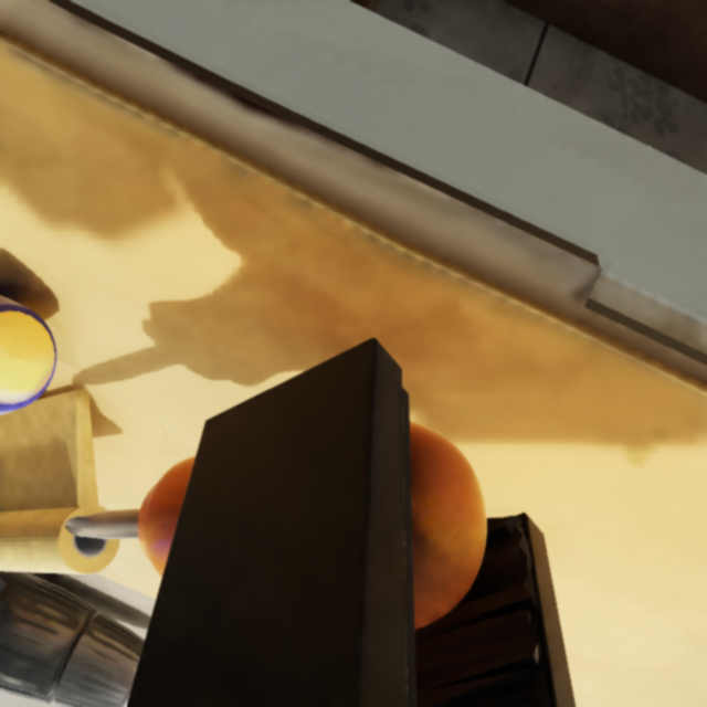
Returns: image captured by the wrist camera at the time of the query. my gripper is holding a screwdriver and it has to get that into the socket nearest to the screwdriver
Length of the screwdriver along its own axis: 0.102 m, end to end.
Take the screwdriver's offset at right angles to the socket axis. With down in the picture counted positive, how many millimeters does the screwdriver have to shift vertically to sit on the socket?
3.2 mm
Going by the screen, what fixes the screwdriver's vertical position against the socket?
Bring it lower
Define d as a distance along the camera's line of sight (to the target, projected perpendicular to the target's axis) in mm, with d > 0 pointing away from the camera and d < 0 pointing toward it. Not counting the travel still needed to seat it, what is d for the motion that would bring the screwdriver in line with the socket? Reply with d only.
9.8
